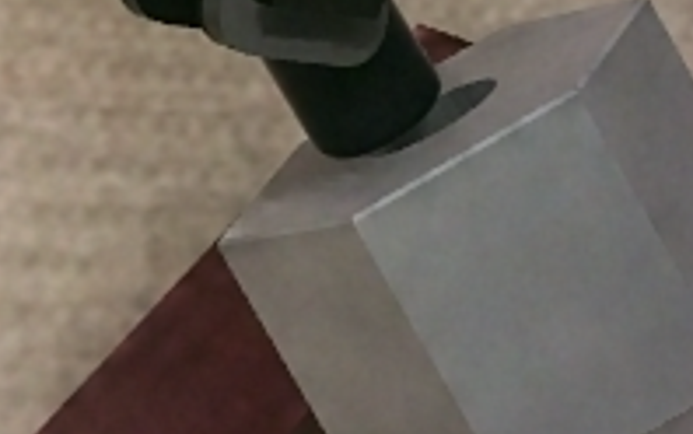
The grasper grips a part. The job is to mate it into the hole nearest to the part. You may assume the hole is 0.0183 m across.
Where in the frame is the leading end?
[383, 121]

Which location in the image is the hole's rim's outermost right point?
[496, 80]

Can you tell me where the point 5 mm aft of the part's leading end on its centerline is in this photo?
[363, 88]

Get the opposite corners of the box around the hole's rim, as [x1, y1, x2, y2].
[364, 78, 496, 157]

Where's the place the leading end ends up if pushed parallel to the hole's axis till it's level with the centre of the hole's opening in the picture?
[392, 138]

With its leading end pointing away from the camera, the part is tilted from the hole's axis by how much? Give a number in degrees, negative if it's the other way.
+10

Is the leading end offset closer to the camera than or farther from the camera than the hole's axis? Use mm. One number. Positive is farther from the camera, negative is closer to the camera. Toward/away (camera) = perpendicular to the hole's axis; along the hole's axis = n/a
0
